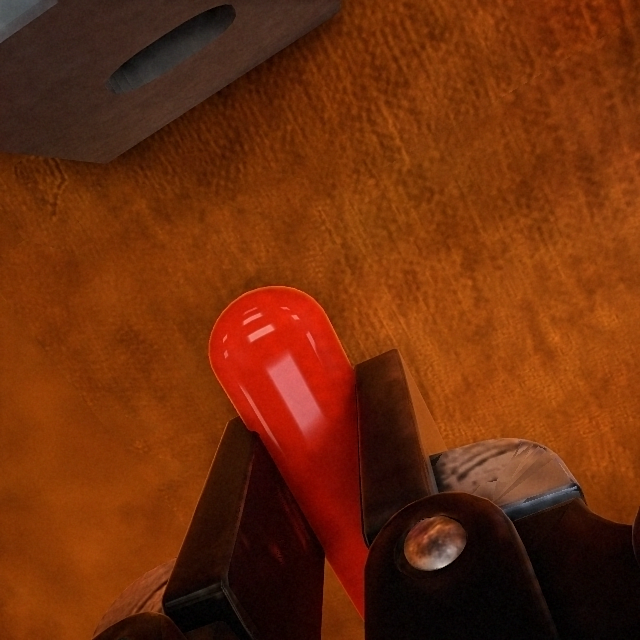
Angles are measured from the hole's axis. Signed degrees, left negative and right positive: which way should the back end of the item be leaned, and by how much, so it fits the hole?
+4°
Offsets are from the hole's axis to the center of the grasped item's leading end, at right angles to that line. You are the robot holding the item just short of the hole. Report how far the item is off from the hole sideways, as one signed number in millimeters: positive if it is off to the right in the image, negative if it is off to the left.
-8.8 mm
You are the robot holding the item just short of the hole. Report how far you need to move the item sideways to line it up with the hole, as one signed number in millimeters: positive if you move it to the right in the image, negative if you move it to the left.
+8.8 mm
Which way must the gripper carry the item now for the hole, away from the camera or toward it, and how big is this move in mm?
Toward the camera, 1.7 mm.
